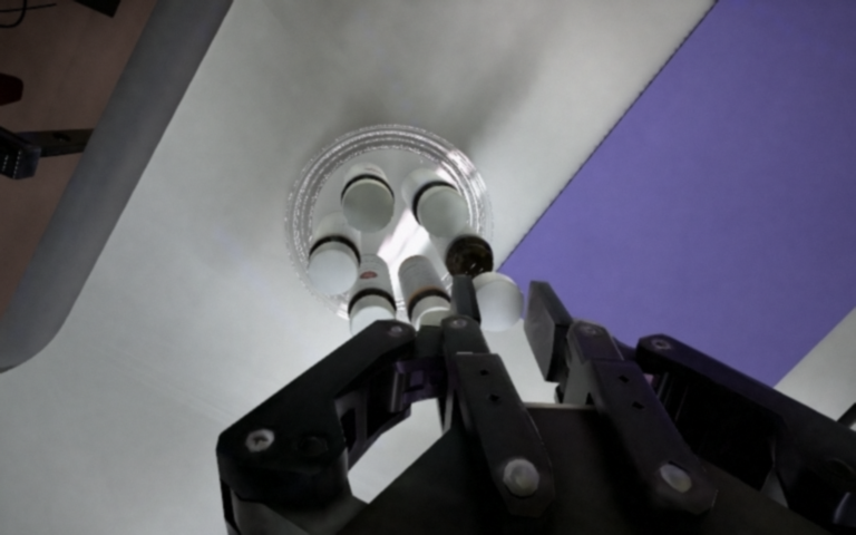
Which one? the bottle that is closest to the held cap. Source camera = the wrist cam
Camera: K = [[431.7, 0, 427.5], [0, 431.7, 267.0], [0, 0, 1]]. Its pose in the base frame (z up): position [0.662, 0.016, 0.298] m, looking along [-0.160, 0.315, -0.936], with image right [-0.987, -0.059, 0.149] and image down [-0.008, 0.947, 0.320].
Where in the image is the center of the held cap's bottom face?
[489, 295]

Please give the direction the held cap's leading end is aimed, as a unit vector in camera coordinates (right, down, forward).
[-0.10, -0.23, 0.97]

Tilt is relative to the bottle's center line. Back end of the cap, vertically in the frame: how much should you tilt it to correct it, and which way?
6°, down

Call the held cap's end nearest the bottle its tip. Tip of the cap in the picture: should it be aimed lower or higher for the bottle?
higher

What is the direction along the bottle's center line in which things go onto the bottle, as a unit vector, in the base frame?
[0.00, 0.00, -1.00]

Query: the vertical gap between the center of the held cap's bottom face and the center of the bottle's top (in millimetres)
27.0 mm

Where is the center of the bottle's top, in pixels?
[474, 265]

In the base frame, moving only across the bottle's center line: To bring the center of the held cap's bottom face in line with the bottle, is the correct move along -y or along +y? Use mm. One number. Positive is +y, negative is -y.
-4.1

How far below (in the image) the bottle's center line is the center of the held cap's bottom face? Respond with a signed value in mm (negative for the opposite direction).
4.0

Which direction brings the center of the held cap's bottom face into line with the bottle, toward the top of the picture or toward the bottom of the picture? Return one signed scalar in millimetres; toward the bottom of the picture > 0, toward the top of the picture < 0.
-4.0

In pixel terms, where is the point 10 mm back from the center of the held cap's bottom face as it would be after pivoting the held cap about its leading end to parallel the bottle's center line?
[496, 305]

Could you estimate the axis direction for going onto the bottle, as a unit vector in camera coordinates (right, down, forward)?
[-0.15, -0.32, 0.94]

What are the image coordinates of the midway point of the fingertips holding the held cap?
[495, 299]

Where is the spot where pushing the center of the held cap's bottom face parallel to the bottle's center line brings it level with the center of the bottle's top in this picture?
[473, 274]

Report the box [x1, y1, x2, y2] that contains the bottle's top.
[455, 247, 493, 284]

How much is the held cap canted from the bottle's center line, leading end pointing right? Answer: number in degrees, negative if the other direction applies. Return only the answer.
3

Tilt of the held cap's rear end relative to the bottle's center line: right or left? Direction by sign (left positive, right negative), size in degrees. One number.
3

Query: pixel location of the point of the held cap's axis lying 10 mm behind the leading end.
[495, 303]

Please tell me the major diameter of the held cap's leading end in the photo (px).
50 px

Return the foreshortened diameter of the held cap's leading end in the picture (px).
46 px

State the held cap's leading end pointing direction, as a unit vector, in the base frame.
[-0.06, 0.10, -0.99]
